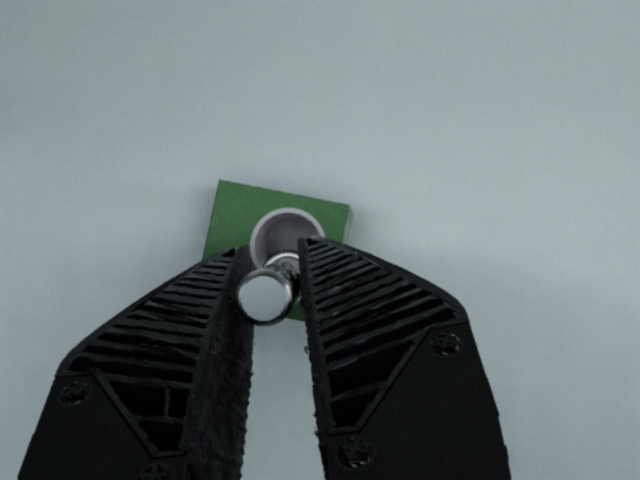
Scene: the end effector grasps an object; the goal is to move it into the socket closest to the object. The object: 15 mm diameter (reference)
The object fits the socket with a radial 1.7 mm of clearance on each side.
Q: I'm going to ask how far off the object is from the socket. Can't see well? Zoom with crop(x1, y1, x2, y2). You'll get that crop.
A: crop(180, 160, 430, 410)
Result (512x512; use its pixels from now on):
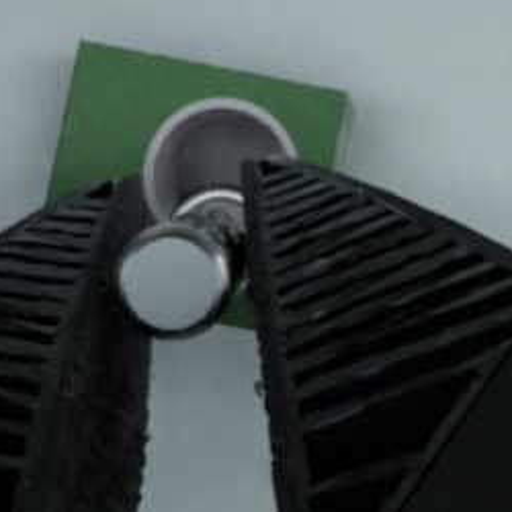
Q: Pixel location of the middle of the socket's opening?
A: (221, 176)
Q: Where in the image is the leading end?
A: (222, 240)
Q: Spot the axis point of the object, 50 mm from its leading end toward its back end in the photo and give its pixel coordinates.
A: (180, 276)
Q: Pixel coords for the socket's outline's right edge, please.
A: (289, 175)
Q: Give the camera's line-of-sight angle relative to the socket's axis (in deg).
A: 8°
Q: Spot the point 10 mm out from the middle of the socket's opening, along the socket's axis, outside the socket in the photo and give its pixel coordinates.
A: (210, 172)
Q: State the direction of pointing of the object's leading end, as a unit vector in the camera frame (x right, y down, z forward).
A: [0.03, -0.01, 1.00]
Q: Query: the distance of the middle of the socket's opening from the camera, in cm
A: 18.4 cm
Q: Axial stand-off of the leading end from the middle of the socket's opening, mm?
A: Unclear from nearly end-on: about 0 to 8 mm. A look from the side would help.
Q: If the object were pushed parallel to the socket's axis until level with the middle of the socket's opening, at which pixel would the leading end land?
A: (224, 240)
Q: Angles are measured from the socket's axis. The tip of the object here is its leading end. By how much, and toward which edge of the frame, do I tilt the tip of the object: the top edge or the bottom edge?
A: 4° toward the bottom edge
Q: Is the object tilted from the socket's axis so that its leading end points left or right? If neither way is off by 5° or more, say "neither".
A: neither
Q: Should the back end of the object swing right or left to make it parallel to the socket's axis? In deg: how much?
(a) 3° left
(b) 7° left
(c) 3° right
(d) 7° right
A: a
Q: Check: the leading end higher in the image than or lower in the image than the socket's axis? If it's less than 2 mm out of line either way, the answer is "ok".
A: Lower
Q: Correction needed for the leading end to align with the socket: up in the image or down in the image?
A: Up
